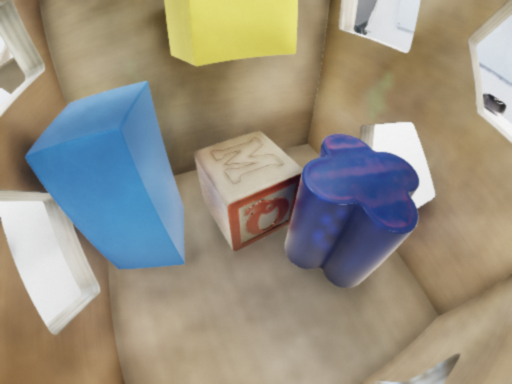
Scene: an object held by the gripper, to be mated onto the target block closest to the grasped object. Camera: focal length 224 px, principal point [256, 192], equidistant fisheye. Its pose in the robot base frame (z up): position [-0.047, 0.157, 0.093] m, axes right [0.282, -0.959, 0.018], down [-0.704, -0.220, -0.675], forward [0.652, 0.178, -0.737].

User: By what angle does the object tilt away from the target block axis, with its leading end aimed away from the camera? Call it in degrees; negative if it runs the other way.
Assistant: -3
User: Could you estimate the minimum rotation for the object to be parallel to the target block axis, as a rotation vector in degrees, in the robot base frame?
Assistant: [3, -3, 0]
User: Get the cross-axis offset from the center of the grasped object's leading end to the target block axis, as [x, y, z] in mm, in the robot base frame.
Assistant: [-9.0, -9.1, 0.0]
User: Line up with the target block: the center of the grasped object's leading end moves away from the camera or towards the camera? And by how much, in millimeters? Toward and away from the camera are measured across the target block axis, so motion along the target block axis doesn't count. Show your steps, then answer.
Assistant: Leading end at [227, 51], target block at [246, 159]
Gap along the axis ≈ 34.7 mm
Pushed straight on, it lands at [231, 141]
Its miss has a component of 18.9 px away from the camera
Scale that way ≈ 1.62 px/mm
Offset = 18.9 / 1.62 = 11.7 mm
Answer: Towards, 11.7 mm
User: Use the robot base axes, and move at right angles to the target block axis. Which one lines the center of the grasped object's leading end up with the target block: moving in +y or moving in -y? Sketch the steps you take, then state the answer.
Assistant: Move right ≈ 5.2 mm, along [0.36, -0.93, 0.00]
Move away from the camera ≈ -11.7 mm, along [0.93, 0.36, 0.00]
y: 5.2 × -0.93 + -11.7 × 0.36 = -9.0 mm
Answer: -y
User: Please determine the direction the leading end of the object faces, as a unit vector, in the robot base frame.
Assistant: [-0.04, -0.04, -1.00]
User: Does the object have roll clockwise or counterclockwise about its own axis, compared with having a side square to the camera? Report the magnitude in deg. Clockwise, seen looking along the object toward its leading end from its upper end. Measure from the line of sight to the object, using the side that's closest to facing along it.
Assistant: Counterclockwise, 24°
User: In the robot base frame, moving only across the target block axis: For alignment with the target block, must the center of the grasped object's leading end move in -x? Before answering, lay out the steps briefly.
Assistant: Move right ≈ 5.2 mm, along [0.36, -0.93, 0.00]
Move away from the camera ≈ -11.7 mm, along [0.93, 0.36, 0.00]
x: 5.2 × 0.36 + -11.7 × 0.93 = -9.0 mm
Answer: Yes
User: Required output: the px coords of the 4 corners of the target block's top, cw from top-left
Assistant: [192, 150], [260, 128], [307, 171], [227, 206]
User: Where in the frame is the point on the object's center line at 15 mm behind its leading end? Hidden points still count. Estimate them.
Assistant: [225, 6]
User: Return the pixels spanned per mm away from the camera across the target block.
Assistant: 1.8
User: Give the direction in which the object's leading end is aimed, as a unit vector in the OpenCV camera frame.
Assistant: [0.01, 0.71, 0.70]
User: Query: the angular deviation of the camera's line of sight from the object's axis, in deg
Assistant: 82°
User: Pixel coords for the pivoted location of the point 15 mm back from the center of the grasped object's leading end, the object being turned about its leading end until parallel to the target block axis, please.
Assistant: [226, 6]
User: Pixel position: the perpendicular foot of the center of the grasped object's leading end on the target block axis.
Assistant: [246, 59]
